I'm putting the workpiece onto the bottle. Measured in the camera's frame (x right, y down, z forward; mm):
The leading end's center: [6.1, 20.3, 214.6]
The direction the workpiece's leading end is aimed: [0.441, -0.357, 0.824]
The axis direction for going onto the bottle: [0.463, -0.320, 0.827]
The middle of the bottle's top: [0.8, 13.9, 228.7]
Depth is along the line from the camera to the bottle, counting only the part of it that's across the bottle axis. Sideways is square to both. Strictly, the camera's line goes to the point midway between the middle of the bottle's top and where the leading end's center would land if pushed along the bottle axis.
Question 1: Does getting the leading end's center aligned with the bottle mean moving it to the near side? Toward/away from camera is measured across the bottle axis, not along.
No

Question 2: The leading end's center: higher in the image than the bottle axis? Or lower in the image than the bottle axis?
Lower

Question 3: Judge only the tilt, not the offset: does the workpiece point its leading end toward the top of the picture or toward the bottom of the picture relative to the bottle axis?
Up
